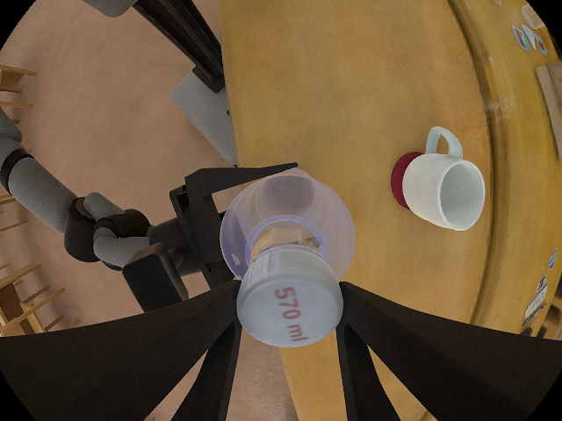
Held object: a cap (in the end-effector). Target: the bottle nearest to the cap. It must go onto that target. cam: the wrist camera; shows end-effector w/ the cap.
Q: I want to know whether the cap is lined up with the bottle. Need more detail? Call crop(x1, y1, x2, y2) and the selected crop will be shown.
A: crop(230, 220, 360, 350)
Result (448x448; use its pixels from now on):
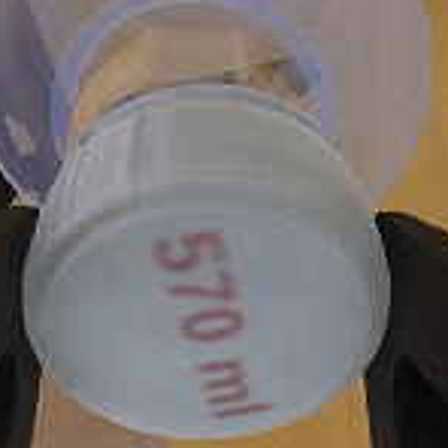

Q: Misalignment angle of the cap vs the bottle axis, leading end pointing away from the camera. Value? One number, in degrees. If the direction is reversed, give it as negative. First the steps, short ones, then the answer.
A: Leading end at [205, 215]
10 mm back along its center line: [205, 274]
If it were straight, that would be at [204, 267]
The difference has a component of 7.6 px away from the camera
At about 8.49 px/mm, that's 7.6 / 8.49 = 0.9 mm
Its rear end leans asin(0.9 / 10) = 5° that way, so its leading end points toward the camera
Final answer: -5

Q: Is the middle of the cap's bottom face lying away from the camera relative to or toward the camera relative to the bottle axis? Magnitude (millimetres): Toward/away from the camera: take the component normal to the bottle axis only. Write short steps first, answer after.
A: Leading end at [205, 215], bottle at [186, 183]
Gap along the axis ≈ 1.9 mm
Pushed straight on, it lands at [205, 206]
Its miss has a component of 22.3 px away from the camera
Scale that way ≈ 8.03 px/mm
Offset = 22.3 / 8.03 = 2.8 mm
Final answer: 2.8 mm away

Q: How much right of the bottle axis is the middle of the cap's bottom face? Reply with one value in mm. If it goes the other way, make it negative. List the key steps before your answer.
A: Leading end at [205, 215], bottle at [186, 183]
Gap along the axis ≈ 1.9 mm
Pushed straight on, it lands at [205, 206]
Its miss has a component of 19.6 px right
Scale that way ≈ 9.29 px/mm
Offset = 19.6 / 9.29 = 2.1 mm
Final answer: 2.1

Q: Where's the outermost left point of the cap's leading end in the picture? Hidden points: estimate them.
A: [55, 208]

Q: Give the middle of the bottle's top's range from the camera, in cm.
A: 8.3 cm

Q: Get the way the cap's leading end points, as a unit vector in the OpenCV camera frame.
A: [0.02, -0.29, 0.96]

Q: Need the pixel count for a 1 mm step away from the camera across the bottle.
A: 8.2

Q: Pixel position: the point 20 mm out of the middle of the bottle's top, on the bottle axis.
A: [179, 292]
